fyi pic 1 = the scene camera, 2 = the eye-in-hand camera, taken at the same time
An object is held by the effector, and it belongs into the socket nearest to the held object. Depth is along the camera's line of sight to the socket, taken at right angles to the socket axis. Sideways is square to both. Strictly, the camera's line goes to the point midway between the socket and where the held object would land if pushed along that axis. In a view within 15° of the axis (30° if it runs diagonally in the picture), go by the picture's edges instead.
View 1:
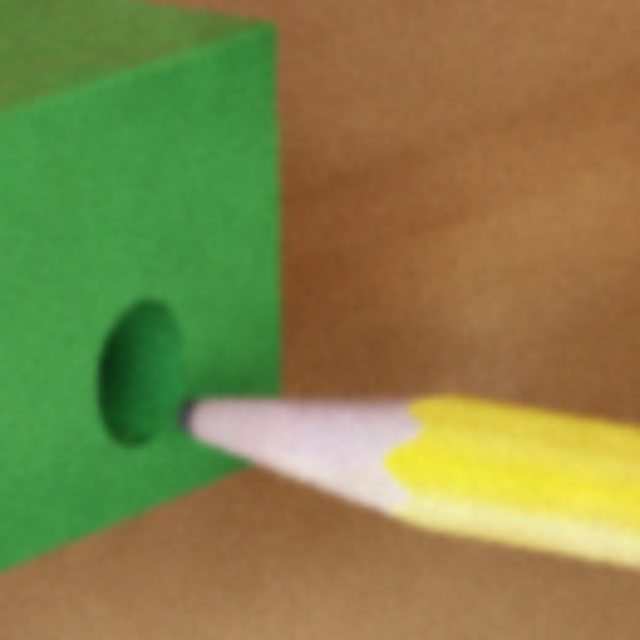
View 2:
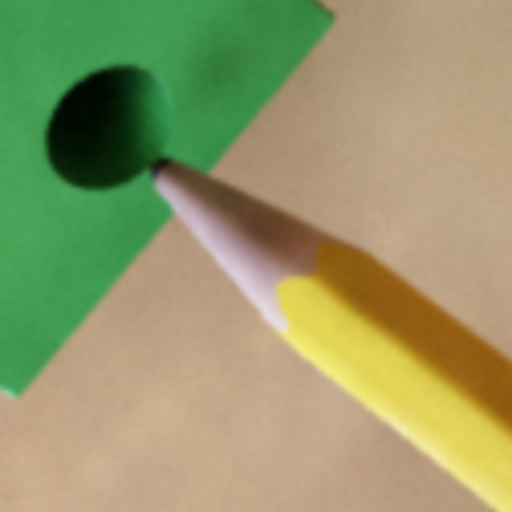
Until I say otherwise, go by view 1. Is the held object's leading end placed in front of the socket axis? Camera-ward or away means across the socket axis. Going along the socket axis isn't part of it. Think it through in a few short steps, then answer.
View 1: leading end at [180, 414], socket at [141, 373]
View 2: leading end at [157, 166], socket at [110, 128]
Let g be the gap along the axis, d the offset away from view 1's camera, and s the offset downward in view 1
s ≈ 1.9 mm
In view 1 it looks 2.7 mm out along the axis: 0.81 g + 0.59 d = 2.7
In view 2 it looks -0.3 mm across the axis (down is positive): -0.96 d + 0.26 s = -0.3
Solving: g = 2.7 mm, d = 0.8 mm
Answer: No
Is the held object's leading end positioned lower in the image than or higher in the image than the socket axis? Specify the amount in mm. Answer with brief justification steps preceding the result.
Leading end at [180, 414], socket at [141, 373]
Gap along the axis ≈ 2.7 mm
Pushed straight in, it lands at [143, 406]
Its miss has a component of 32.8 px toward the bottom of the picture
Scale that way ≈ 17.41 px/mm
Offset = 32.8 / 17.41 = 1.9 mm
Answer: Lower, 1.9 mm
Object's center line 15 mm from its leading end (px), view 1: [404, 460]
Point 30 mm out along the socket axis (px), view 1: [579, 464]
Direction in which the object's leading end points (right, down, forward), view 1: [-0.83, -0.17, 0.54]
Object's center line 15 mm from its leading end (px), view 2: [314, 289]
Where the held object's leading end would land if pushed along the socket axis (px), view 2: [133, 142]
